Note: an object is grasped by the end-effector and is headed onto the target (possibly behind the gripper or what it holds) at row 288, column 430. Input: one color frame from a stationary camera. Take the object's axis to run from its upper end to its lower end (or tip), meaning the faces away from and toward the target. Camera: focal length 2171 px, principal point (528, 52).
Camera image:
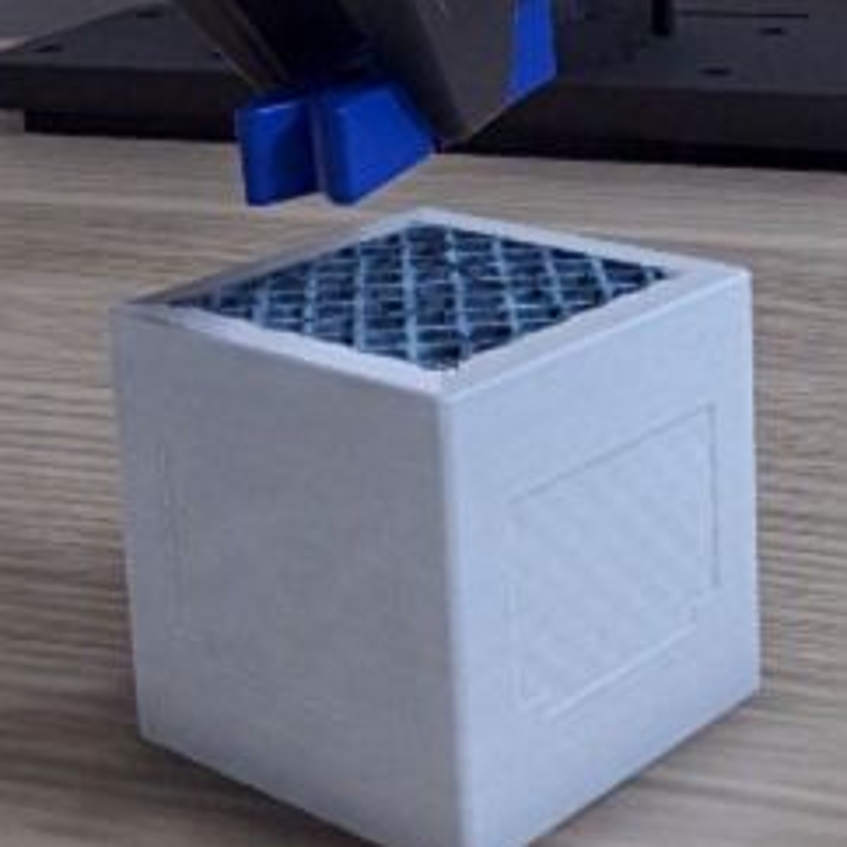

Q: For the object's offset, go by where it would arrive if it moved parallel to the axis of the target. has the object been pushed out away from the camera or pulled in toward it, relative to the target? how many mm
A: pushed out away from the camera, 6 mm
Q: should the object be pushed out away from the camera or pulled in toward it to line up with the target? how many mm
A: pulled in toward the camera, 6 mm
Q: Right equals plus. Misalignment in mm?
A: -1 mm
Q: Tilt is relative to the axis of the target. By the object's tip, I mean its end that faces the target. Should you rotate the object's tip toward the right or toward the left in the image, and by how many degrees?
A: Toward the left, 3°
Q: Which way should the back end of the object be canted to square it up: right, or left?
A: It should be canted right.
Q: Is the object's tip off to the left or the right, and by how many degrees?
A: The right, 3°
